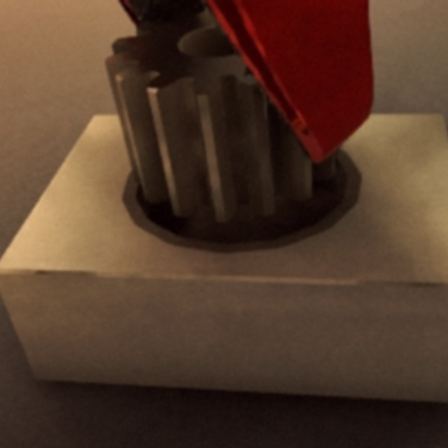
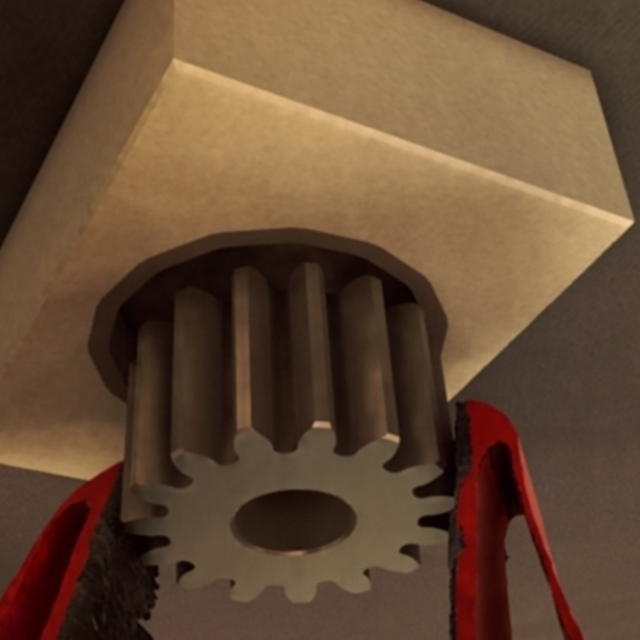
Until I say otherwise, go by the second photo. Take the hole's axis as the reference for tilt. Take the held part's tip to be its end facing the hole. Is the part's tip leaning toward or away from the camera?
It's leaning away from the camera.

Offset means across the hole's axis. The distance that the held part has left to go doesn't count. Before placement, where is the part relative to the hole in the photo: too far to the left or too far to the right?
It's too far to the right.

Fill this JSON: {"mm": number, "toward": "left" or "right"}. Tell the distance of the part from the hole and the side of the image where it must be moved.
{"mm": 2, "toward": "left"}
